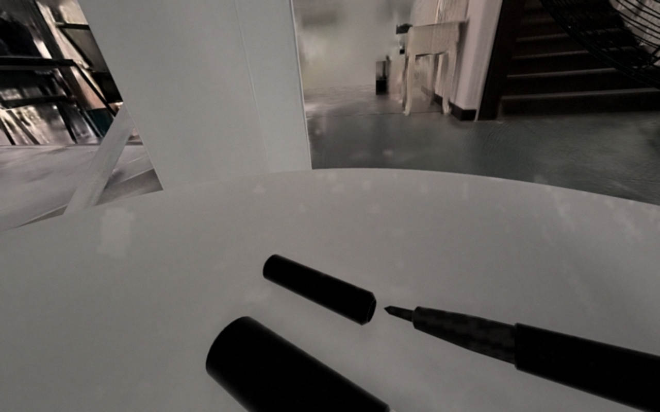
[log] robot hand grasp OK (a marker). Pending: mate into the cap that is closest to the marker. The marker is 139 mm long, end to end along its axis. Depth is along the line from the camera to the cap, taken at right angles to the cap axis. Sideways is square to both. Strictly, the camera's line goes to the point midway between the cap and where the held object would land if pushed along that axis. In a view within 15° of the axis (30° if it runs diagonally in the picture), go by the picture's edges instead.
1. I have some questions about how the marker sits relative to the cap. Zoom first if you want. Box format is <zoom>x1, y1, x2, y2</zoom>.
<zoom>320, 240, 480, 400</zoom>
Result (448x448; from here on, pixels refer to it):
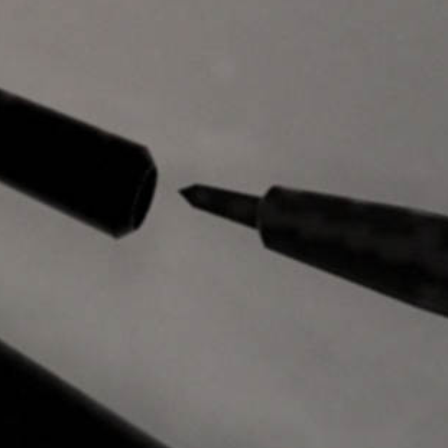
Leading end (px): (177,190)
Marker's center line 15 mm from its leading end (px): (324,231)
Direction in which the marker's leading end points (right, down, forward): [-0.79, 0.00, 0.61]
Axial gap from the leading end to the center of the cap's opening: 3 mm
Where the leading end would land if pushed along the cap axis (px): (151,179)
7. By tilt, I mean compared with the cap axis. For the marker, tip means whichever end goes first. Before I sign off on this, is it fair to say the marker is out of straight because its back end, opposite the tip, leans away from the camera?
No
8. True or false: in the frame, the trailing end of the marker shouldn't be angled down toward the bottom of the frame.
False
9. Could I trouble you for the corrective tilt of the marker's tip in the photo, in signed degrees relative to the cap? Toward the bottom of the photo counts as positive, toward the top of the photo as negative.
-7°
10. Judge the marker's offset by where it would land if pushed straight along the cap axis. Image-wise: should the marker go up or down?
Down
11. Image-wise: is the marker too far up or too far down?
Too far up
